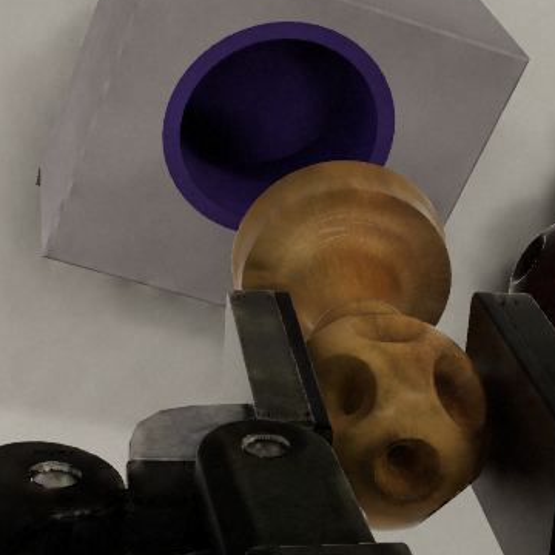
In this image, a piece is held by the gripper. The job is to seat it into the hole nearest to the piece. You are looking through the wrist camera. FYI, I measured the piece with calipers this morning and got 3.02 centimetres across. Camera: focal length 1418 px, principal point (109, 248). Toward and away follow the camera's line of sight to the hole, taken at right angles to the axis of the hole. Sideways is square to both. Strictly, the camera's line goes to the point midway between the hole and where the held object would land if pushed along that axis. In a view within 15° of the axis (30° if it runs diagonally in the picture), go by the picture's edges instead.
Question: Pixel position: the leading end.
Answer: (337, 256)

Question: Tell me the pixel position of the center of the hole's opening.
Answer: (278, 132)

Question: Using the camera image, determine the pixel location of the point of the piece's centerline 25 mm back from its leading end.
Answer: (363, 341)

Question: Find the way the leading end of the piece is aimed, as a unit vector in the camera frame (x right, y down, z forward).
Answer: [0.01, -0.42, 0.91]

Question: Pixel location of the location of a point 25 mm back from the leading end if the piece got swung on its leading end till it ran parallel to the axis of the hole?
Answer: (374, 352)

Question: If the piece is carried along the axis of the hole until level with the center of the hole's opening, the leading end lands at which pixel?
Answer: (296, 151)

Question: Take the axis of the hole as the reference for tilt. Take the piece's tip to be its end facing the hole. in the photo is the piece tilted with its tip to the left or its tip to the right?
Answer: right

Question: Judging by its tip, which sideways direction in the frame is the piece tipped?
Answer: Right

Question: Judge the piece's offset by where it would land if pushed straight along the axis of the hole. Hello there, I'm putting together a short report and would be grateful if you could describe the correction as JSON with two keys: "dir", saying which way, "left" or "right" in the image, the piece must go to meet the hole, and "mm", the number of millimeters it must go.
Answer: {"dir": "left", "mm": 1.6}

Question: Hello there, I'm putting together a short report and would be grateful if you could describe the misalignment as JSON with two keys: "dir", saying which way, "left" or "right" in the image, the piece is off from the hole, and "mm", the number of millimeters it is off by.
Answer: {"dir": "right", "mm": 1.6}

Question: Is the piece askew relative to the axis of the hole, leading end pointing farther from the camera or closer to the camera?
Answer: farther

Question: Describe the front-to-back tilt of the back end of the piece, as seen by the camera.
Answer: Leaning toward the camera

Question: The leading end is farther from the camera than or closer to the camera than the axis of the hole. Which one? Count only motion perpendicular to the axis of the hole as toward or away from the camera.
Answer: farther

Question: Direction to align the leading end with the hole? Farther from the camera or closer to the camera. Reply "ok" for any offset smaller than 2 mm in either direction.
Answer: closer
